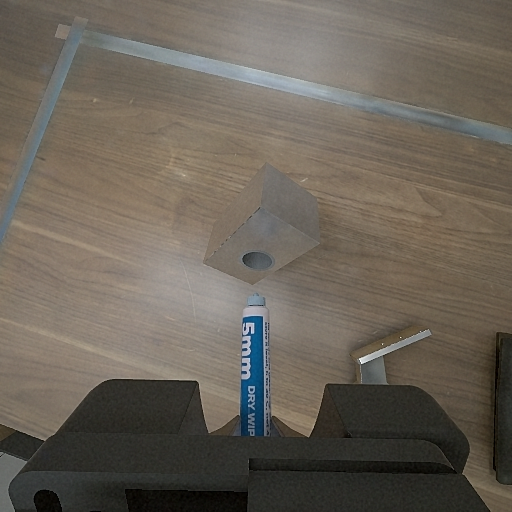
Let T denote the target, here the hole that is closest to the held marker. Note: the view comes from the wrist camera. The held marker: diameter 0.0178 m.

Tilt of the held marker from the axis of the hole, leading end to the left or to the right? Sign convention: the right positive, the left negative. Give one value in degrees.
-6
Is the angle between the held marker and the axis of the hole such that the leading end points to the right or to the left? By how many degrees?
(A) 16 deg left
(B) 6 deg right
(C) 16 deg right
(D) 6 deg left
D
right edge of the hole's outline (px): [271, 262]
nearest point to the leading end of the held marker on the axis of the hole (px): [253, 287]
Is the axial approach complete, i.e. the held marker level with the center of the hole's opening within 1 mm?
no
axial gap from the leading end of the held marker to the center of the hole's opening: 22.0 mm
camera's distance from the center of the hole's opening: 17.3 cm
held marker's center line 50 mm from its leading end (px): [255, 373]
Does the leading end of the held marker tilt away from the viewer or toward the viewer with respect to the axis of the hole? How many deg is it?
toward, 10 deg
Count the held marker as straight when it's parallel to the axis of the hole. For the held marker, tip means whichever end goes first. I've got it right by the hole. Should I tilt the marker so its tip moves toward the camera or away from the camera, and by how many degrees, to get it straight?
Tip away from the camera, 10°
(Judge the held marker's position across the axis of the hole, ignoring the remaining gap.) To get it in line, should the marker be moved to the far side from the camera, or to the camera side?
To the camera side, 6.5 mm.
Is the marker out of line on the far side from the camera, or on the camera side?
On the far side from the camera, 6.5 mm.
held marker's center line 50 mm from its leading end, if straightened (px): [247, 371]
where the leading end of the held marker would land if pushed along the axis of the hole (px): [259, 266]
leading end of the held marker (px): [256, 292]
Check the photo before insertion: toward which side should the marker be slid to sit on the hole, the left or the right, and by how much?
The left, 2.0 mm
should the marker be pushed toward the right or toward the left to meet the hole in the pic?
toward the left
